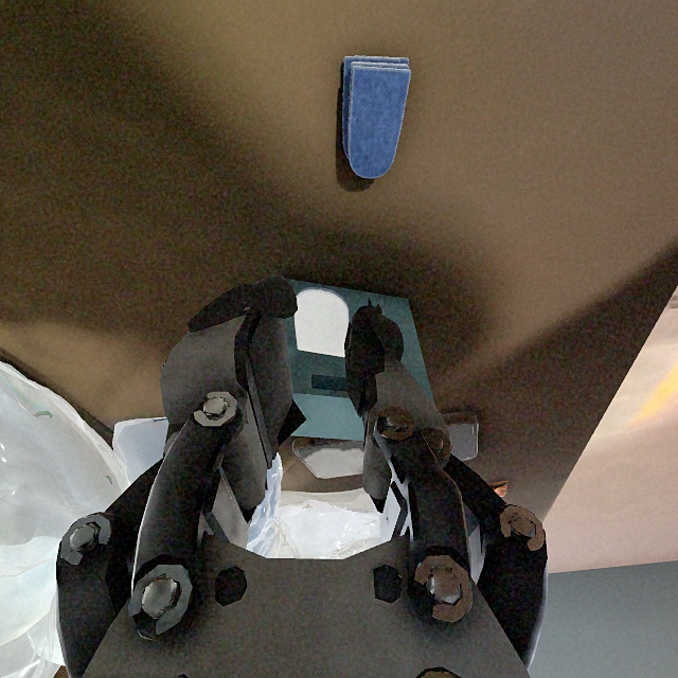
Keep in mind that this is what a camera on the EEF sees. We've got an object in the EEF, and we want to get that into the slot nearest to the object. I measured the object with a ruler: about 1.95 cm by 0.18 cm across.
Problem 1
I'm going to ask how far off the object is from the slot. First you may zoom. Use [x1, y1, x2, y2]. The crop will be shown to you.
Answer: [210, 240, 400, 430]
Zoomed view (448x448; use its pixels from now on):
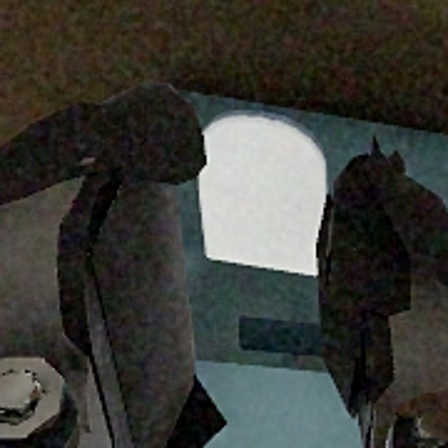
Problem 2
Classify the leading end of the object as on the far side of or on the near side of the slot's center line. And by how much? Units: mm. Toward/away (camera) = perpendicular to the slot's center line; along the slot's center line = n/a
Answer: near side, 7.7 mm
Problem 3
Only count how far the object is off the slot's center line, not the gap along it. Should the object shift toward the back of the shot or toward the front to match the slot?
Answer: Toward the back
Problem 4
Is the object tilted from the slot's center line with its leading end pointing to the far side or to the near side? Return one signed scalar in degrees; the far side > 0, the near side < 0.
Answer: 13
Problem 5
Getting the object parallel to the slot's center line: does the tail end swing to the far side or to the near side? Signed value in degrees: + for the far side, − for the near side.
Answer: 13
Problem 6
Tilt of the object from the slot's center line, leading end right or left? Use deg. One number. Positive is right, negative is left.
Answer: 10
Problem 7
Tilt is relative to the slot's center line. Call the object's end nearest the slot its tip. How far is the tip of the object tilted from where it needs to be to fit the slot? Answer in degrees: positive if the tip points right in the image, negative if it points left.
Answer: +10°
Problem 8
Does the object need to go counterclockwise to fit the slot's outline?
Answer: Yes
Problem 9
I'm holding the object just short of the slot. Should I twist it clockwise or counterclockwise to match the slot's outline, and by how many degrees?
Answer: Counterclockwise, 12 degrees.
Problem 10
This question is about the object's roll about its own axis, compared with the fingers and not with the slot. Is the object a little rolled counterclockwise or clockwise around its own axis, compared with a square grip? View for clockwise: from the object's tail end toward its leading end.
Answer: clockwise
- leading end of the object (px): (265, 263)
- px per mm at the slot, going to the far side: 4.2
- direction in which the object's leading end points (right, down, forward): [-0.02, 0.54, 0.84]
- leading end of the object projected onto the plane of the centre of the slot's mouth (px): (235, 346)
